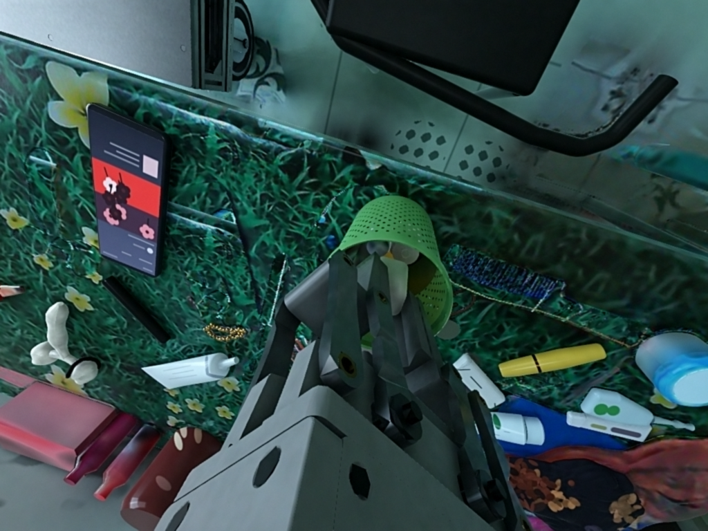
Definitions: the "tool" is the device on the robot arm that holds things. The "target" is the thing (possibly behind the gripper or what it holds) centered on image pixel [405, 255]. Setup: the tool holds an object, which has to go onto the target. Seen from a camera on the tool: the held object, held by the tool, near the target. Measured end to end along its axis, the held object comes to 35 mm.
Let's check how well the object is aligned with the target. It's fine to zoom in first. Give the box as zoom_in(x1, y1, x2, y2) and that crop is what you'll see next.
zoom_in(330, 220, 430, 320)
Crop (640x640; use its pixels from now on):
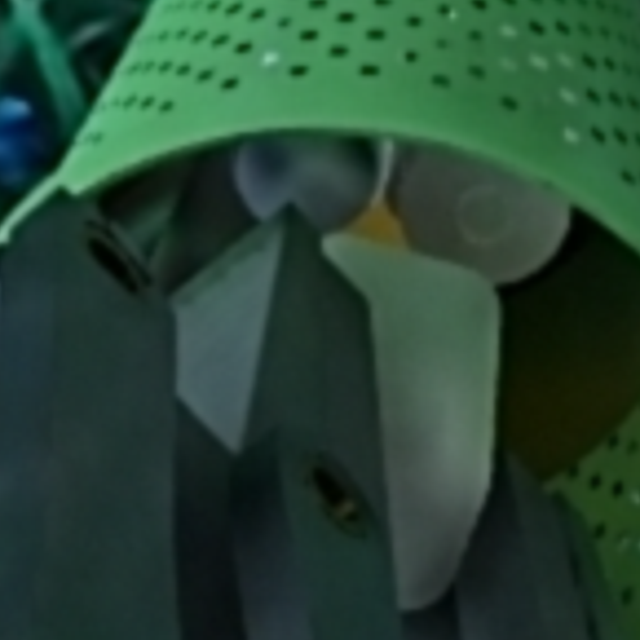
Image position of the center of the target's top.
[483, 228]
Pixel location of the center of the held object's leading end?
[384, 330]
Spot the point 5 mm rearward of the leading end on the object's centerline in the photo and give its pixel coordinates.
[380, 354]
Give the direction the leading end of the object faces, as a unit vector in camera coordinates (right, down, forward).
[0.19, -0.47, 0.86]
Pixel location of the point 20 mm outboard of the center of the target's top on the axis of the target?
[480, 307]
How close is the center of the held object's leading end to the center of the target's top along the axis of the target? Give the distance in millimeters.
28 mm
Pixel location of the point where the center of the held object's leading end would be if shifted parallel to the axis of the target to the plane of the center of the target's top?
[398, 216]
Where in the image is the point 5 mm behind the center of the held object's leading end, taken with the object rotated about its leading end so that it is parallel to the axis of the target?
[381, 353]
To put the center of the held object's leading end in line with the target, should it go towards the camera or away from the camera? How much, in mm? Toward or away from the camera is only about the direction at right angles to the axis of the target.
away, 1 mm
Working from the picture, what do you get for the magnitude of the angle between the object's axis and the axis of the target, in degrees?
1.5°
